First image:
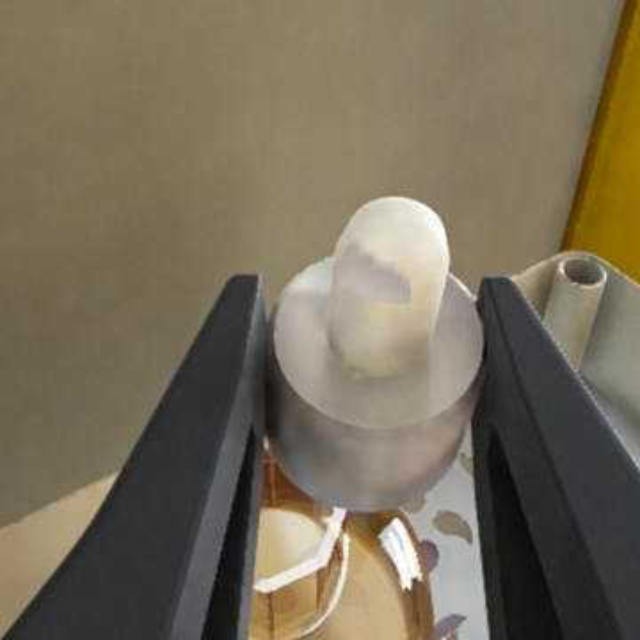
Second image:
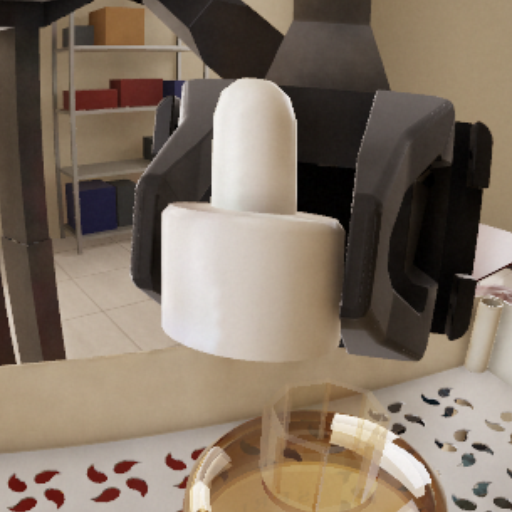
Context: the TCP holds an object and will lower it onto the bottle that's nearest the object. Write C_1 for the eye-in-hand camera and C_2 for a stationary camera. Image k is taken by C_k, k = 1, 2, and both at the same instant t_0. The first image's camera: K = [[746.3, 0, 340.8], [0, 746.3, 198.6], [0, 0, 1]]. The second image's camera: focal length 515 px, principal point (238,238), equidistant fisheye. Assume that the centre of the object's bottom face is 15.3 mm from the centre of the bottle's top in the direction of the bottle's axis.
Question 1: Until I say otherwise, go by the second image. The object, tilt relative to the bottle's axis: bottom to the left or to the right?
Left
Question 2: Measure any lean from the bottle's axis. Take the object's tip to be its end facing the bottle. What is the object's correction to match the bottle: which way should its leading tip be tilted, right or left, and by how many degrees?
Right, 3 degrees
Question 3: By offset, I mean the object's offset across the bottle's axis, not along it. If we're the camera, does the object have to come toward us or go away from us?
away from us
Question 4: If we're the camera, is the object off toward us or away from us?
toward us
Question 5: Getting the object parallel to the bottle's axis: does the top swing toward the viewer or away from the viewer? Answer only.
Toward
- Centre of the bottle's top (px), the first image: (268,512)
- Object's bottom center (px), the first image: (364,408)
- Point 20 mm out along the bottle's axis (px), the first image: (263,411)
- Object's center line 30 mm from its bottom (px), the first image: (372,255)
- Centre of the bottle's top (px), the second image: (327,412)
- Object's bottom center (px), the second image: (250,329)
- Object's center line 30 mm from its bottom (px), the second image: (273,107)
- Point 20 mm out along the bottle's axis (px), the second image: (341,295)
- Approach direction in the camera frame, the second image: [-0.02, 0.95, 0.31]
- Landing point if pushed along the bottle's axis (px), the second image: (247,418)
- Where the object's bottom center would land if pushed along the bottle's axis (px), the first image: (359,483)
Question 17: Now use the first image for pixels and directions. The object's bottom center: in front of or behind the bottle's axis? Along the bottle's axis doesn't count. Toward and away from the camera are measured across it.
Behind
